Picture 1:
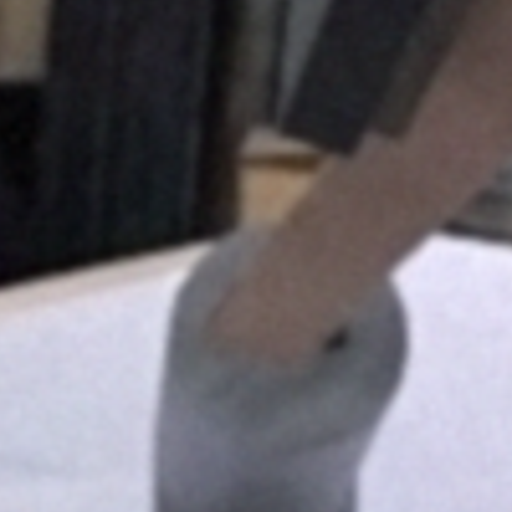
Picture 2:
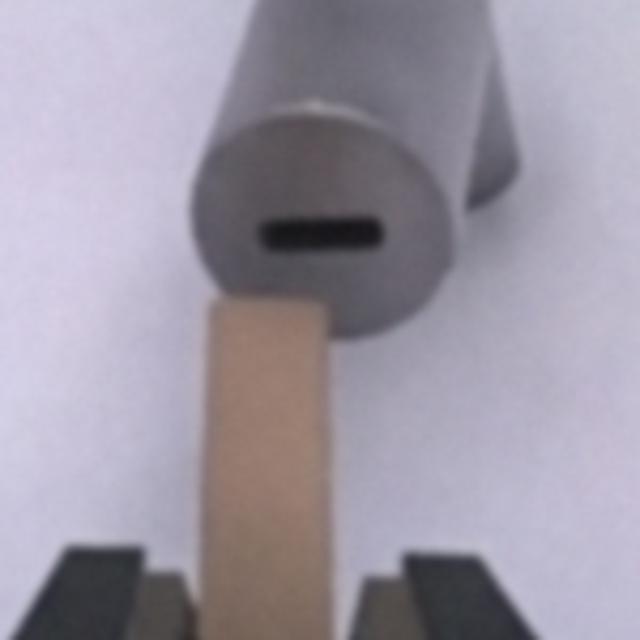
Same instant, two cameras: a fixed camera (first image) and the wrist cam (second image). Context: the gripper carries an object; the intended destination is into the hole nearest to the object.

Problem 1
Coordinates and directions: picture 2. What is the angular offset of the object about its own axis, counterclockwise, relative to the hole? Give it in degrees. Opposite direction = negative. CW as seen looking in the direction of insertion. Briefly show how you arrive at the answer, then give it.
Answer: Across its leading end, its midline runs from [207, 302] to [327, 307]
Matched to the hole, that would run from [209, 312] to [326, 296]
So it's rolled about 13° clockwise
Final answer: -13
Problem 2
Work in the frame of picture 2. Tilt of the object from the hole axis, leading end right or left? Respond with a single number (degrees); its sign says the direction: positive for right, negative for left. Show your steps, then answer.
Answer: Leading end at [267, 304]
20 mm back along its center line: [266, 515]
If it were straight, that would be at [212, 506]
The difference has a component of 54.8 px right
At about 15.75 px/mm, that's 54.8 / 15.75 = 3.5 mm
Its tail end leans asin(3.5 / 20) = 10° that way, so its leading end points left
Final answer: -10
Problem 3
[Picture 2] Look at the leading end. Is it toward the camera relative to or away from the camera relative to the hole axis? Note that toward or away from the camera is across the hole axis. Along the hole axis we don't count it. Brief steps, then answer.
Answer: Picture 2: leading end at [267, 304], hole at [320, 234]
Picture 1: leading end at [249, 349], hole at [290, 333]
Let g be the gap along the axis, d the offset away from picture 2's camera, and s the offset to the right in picture 2
s ≈ -2.3 mm
In picture 2 it looks 5.5 mm out along the axis: 0.6 g + 0.8 d + 0.01 s = 5.5
In picture 1 it looks -2.0 mm out along the axis: 0.37 g - 0.92 d - 0.07 s = -2.0
Solving: g = 4.0 mm, d = 3.9 mm
Final answer: away
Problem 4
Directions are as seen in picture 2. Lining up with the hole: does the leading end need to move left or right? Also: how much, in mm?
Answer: right, 2.3 mm
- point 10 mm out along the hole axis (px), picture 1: [306, 282]
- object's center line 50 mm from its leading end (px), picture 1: [509, 60]
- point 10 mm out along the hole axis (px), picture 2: [297, 326]
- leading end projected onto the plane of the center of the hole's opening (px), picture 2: [277, 269]
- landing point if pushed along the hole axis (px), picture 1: [244, 368]
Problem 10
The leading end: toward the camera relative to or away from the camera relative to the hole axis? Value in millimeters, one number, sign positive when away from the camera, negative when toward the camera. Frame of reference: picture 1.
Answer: -3.7
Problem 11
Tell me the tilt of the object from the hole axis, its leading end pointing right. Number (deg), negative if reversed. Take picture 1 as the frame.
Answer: -10
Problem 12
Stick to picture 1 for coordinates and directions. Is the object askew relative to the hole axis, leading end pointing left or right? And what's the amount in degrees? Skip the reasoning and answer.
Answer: left, 10°
